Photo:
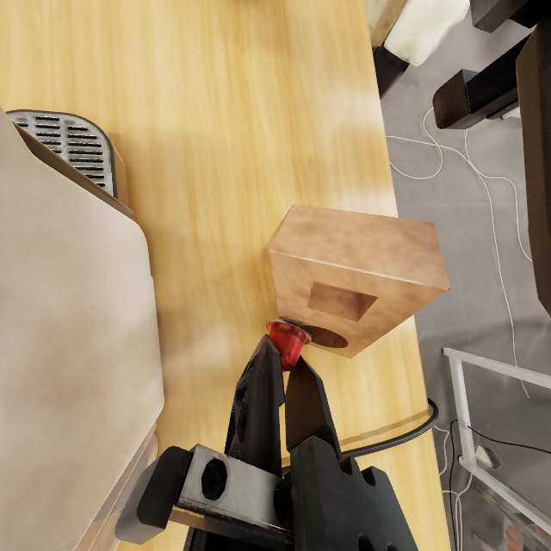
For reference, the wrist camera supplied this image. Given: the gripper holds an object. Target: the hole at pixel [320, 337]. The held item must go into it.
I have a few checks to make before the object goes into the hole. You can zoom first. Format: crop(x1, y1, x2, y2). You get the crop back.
crop(210, 220, 420, 430)
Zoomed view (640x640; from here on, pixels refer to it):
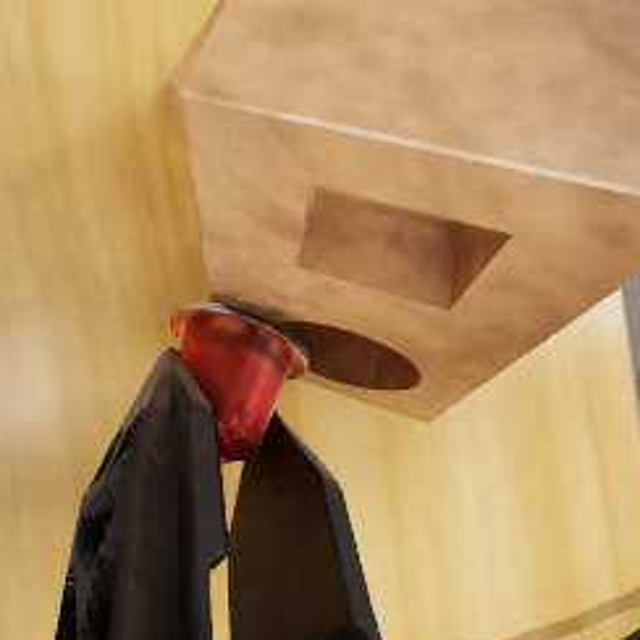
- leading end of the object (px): [237, 340]
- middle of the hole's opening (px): [336, 357]
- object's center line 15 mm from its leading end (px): [219, 398]
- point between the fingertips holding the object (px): [217, 384]
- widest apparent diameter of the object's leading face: 148 px
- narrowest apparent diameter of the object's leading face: 58 px
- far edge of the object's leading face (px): [235, 367]
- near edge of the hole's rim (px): [350, 331]
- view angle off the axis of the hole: 72 degrees
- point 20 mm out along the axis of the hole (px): [319, 442]
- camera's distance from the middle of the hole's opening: 14.3 cm
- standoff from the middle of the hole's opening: 4 mm
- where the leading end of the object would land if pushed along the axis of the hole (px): [242, 326]
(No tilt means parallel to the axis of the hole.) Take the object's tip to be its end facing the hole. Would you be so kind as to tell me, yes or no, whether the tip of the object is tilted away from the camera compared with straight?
Yes
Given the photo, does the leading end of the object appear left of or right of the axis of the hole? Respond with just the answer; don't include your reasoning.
left
